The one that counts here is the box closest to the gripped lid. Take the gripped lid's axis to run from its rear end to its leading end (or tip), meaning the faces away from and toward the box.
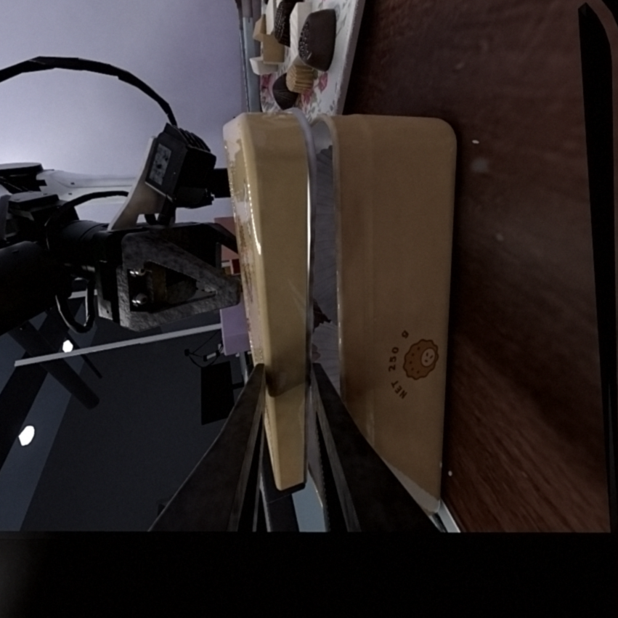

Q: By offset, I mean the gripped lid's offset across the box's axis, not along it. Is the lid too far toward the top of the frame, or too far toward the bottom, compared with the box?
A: Too far toward the top

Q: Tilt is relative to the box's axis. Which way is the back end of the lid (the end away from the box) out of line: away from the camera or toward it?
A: Away from the camera

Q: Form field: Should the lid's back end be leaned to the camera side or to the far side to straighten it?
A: The back end should be leaned 3° to the camera side.

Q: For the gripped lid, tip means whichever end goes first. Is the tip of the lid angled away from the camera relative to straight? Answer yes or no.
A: no
